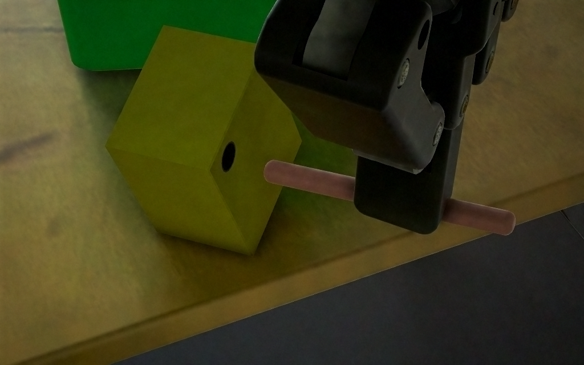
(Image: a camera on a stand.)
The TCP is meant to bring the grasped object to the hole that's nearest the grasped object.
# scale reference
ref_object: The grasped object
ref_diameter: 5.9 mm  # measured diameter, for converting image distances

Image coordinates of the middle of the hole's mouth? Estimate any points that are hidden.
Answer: [228, 156]

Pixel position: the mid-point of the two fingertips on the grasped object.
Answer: [402, 206]

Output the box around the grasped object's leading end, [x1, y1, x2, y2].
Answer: [261, 158, 271, 181]

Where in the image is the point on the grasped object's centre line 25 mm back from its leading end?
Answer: [356, 189]

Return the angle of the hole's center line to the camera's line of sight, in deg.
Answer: 66.8

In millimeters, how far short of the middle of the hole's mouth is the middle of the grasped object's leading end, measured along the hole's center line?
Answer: 11.6 mm

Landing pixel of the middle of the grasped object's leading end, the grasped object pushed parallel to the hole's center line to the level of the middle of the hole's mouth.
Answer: [225, 160]

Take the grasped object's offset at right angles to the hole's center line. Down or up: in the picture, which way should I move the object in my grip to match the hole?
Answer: up

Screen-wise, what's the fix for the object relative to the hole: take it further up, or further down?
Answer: Take it further up on the screen.

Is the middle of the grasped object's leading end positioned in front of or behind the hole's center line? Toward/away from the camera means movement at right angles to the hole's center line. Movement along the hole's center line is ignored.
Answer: In front

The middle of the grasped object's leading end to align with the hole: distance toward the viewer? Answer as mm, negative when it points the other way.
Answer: -1.6
